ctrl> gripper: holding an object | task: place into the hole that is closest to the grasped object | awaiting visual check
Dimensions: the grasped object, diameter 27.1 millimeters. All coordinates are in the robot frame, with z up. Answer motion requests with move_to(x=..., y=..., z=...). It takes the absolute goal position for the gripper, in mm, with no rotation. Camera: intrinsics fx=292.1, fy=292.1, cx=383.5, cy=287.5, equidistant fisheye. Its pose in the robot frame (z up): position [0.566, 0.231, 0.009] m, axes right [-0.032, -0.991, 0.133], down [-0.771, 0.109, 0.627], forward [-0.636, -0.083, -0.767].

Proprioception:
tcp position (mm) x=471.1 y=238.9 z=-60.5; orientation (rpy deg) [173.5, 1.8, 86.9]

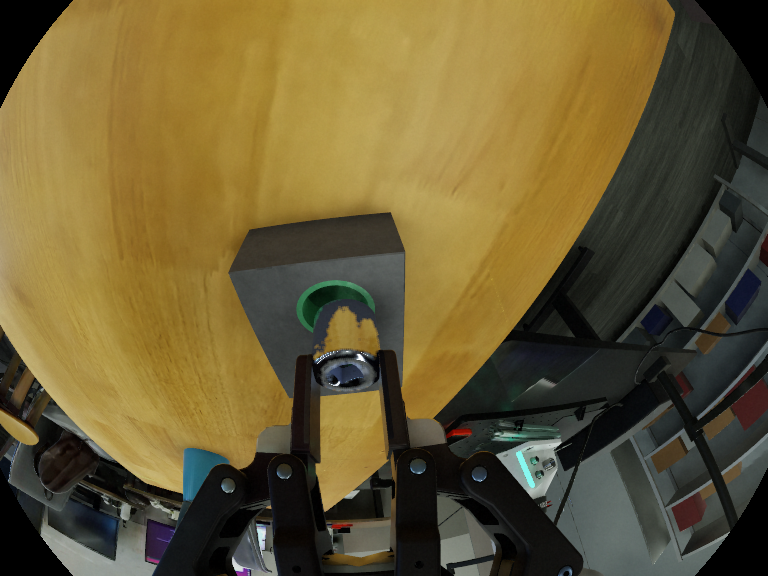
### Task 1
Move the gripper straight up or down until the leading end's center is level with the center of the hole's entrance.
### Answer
move_to(x=471.1, y=238.9, z=-68.6)

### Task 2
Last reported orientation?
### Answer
[173.5, 1.8, 86.9]
